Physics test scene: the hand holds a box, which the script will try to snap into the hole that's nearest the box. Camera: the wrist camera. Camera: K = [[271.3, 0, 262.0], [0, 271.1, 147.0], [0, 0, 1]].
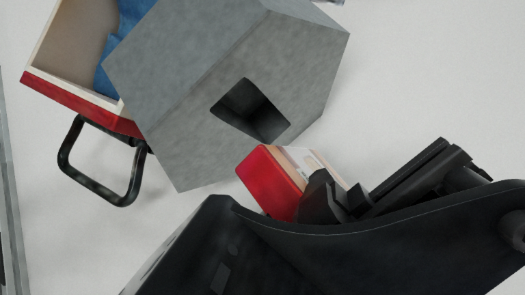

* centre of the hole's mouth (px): [259, 119]
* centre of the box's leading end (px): [282, 156]
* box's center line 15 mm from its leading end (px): [300, 178]
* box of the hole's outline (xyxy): [206, 74, 292, 146]
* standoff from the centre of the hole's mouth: 25.6 mm
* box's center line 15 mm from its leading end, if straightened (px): [300, 178]
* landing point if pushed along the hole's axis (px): [254, 122]

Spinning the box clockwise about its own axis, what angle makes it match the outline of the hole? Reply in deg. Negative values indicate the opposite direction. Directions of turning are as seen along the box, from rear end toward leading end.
11

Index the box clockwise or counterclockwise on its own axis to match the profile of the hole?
clockwise

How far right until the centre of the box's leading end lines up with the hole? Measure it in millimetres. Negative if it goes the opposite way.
3.3

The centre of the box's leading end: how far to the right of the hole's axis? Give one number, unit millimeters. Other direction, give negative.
-3.3

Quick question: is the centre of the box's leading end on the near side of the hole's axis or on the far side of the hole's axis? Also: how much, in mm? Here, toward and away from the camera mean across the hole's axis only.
near side, 1.4 mm

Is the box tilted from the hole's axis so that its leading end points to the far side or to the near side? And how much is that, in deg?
near side, 2°

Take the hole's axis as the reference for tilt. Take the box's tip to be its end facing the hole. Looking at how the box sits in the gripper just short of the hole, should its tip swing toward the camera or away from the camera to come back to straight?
Its tip should swing 2° away from the camera.
